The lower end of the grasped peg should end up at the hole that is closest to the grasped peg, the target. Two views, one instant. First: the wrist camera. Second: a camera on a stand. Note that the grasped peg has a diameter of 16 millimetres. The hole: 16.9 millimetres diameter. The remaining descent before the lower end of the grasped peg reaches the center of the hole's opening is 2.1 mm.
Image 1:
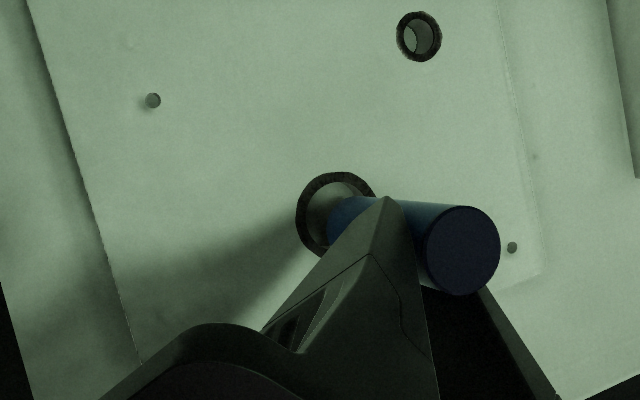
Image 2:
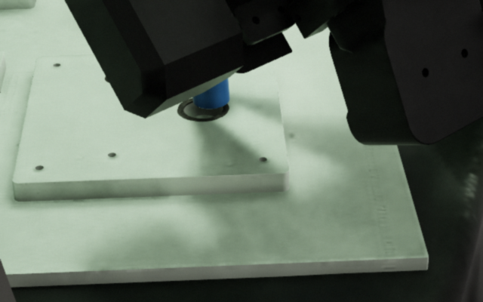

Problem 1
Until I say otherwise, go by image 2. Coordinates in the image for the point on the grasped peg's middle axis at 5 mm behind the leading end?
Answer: (210, 90)

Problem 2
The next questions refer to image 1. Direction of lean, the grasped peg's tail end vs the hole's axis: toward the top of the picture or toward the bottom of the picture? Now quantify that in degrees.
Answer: up, 2.6 degrees

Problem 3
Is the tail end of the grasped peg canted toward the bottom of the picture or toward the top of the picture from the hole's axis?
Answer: up

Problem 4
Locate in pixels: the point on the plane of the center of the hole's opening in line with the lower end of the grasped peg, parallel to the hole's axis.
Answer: (352, 227)

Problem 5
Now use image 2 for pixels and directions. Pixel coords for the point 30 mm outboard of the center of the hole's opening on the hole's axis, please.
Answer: (200, 46)

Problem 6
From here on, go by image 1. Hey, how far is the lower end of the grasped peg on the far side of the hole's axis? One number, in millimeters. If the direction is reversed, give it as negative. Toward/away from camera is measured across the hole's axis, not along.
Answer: 4.5

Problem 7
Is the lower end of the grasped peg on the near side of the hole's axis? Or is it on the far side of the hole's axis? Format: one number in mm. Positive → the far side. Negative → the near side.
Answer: 4.5

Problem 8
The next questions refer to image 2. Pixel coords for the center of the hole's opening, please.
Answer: (203, 108)

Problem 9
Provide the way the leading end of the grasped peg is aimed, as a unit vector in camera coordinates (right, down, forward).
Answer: [0.06, 0.86, 0.50]

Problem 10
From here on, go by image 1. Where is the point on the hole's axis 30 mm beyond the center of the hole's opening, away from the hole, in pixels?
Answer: (391, 232)

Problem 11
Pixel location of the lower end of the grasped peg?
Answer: (356, 228)

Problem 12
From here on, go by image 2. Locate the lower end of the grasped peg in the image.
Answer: (211, 100)

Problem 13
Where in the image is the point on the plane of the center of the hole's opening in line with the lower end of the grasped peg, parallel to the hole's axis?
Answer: (211, 105)

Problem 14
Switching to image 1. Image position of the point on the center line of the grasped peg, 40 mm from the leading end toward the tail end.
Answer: (437, 245)

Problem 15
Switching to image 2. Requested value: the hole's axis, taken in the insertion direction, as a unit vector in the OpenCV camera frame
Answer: [0.02, 0.86, 0.52]

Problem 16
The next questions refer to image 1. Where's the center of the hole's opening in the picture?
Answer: (338, 216)
